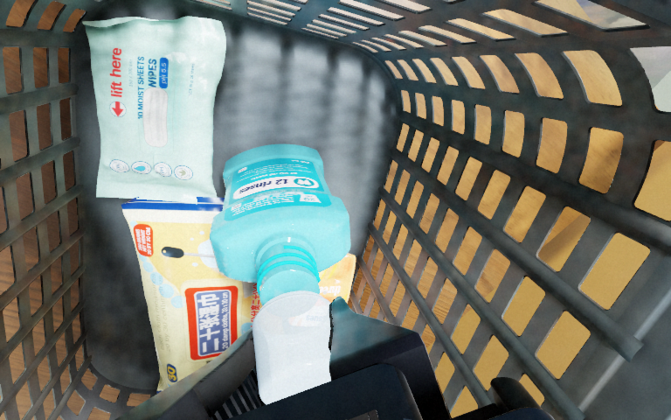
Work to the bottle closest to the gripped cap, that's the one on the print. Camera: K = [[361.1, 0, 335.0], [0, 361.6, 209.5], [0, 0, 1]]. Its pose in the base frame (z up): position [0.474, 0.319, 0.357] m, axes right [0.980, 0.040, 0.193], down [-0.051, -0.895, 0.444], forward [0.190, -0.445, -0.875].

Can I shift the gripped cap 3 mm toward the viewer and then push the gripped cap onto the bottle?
Not yet. Tilt the gripped cap's tail end 2° to the left and 13° toward the viewer, pivoting on its leading end. Then make that move, and push it straight on.
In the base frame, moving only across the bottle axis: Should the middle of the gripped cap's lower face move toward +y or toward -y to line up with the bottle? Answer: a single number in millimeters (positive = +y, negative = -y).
3
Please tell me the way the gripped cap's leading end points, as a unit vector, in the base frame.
[-0.06, 0.21, -0.98]
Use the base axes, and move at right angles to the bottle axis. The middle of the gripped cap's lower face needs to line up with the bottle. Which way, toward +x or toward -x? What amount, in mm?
-x, 1 mm
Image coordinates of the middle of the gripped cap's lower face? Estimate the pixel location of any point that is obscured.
(293, 314)
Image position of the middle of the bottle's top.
(290, 296)
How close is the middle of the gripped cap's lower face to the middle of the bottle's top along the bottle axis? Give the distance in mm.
8 mm
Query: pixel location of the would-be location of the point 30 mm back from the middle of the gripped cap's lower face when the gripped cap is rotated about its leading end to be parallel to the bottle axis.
(301, 374)
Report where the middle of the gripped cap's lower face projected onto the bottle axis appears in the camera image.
(292, 309)
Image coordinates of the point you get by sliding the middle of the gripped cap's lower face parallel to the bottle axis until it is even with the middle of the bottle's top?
(291, 300)
